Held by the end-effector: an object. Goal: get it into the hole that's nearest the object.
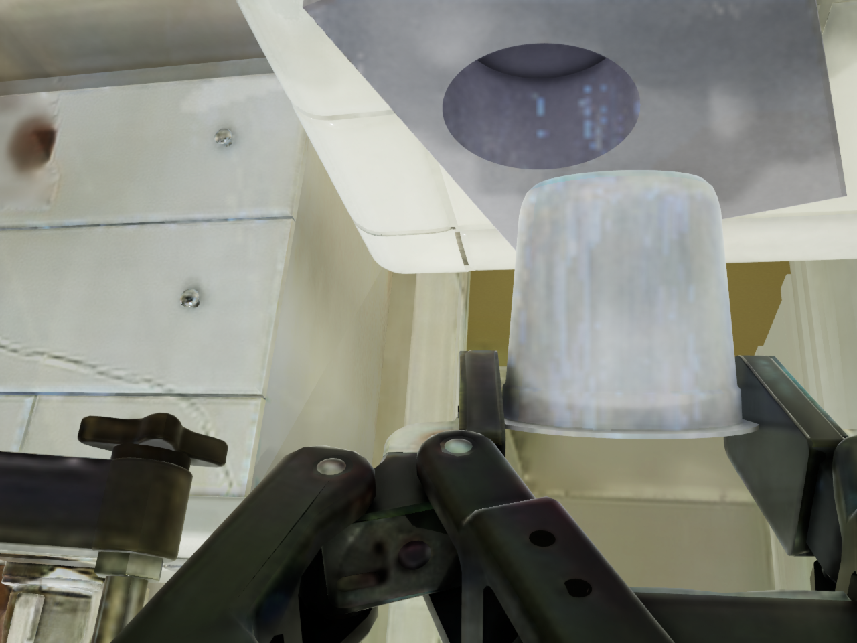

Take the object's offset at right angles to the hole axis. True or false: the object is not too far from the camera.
True

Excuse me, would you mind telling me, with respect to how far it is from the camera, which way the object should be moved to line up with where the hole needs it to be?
Farther from the camera

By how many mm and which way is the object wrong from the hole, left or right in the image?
15.8 mm right

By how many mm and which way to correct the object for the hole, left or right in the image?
15.8 mm left

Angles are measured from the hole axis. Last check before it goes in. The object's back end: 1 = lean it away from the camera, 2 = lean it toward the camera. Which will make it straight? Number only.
2

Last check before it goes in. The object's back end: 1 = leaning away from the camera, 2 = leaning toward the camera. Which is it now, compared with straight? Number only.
1
